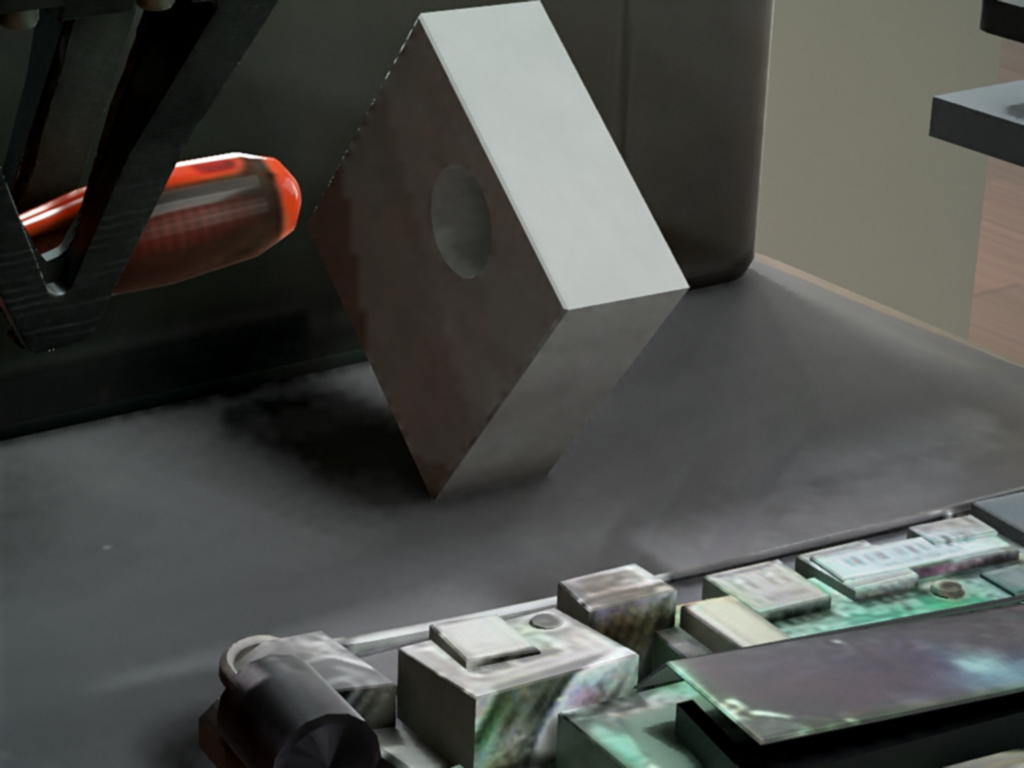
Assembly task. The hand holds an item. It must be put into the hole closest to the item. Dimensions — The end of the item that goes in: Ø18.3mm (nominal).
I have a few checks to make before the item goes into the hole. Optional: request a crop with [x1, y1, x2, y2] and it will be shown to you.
[170, 0, 720, 550]
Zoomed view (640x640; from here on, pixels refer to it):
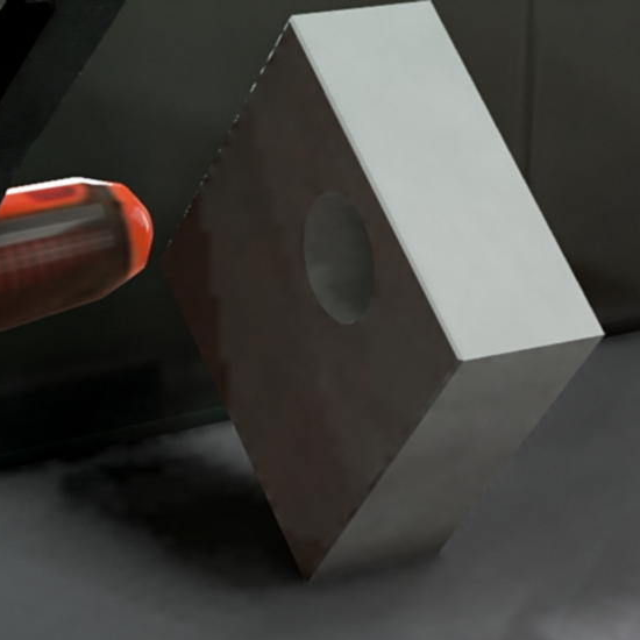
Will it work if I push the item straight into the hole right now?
Not yet. Tilt the item's back end 5.0° toward the top of the picture and 3.1° to the near side, pivoting on its leading end. Shift the item 9.4 mm toward the bottom of the picture and 3.0 mm to the far side. Then slide it straight in.
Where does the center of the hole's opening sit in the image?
(338, 258)
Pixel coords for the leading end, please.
(143, 223)
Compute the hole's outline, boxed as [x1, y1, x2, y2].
[304, 192, 374, 323]
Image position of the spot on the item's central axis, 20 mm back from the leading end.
(18, 254)
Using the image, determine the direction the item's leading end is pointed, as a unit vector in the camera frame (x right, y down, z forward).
[0.85, -0.25, 0.46]
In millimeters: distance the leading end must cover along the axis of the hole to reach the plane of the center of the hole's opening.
33.4 mm
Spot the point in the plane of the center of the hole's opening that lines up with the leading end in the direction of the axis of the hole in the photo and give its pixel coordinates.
(339, 195)
